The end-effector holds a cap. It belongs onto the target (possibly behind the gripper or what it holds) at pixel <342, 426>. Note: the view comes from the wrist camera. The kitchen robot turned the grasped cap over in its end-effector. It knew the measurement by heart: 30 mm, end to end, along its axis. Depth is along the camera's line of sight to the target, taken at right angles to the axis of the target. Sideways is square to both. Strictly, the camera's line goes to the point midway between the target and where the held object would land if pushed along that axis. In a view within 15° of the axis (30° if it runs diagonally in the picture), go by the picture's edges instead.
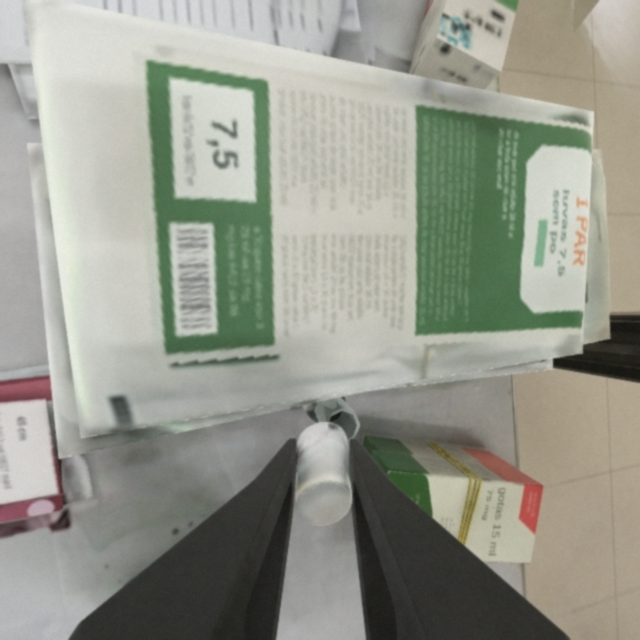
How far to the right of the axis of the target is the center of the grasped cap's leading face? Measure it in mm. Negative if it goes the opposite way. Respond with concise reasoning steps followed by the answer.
Leading end at (321, 443), target at (342, 426)
Gap along the axis ≈ 6.5 mm
Pushed straight on, it lands at (319, 436)
Its miss has a component of 24.9 px to the left
Scale that way ≈ 2.22 px/mm
Offset = 24.9 / 2.22 = 11.2 mm
Answer: -11.2
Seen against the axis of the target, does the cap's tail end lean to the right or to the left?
Left
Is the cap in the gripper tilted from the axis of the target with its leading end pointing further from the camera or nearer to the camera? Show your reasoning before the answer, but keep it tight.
Leading end at (321, 443)
20 mm back along its center line: (323, 480)
If it were straight, that would be at (333, 469)
The difference has a component of 4.2 px further from the camera
At about 2.66 px/mm, that's 4.2 / 2.66 = 1.6 mm
Its tail end leans asin(1.6 / 20) = 5° that way, so its leading end points nearer to the camera
Answer: Nearer
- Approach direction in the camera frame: [-0.19, -0.01, 0.98]
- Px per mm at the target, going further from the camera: 2.1
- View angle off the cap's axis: 36°
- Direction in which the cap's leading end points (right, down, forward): [-0.01, -0.19, 0.98]
